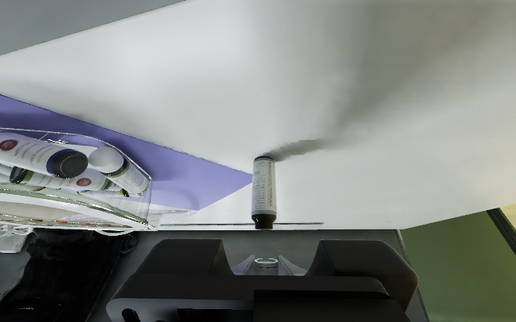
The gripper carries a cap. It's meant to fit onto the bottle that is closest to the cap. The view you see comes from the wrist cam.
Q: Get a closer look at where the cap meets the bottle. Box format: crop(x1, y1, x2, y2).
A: crop(210, 200, 310, 300)
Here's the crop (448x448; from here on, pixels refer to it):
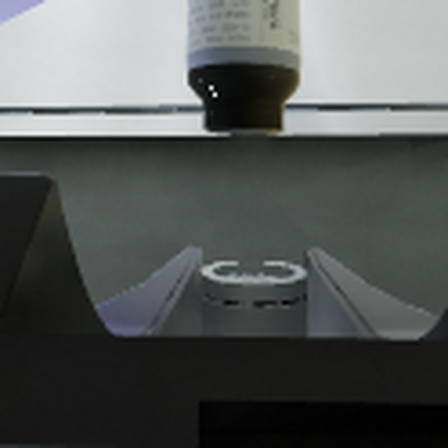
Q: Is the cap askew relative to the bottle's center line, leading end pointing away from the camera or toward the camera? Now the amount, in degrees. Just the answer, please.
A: toward, 9 deg
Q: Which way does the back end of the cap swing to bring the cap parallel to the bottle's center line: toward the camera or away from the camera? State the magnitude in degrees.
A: toward, 9 deg
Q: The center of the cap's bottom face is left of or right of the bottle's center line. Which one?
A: right
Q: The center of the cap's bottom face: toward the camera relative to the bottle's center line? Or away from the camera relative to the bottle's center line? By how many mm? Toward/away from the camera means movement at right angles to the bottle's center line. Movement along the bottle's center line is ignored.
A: Can't tell exactly from this view: probably between 0.0 mm and 23.0 mm away. I'd look again from closer, or from another side.
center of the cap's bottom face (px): (253, 271)
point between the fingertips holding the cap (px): (247, 266)
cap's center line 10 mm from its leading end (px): (254, 331)
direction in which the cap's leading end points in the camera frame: [0.01, -0.93, 0.36]
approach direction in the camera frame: [0.02, -0.87, 0.49]
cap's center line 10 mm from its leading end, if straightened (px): (254, 332)
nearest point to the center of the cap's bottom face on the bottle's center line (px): (243, 273)
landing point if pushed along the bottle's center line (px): (253, 137)
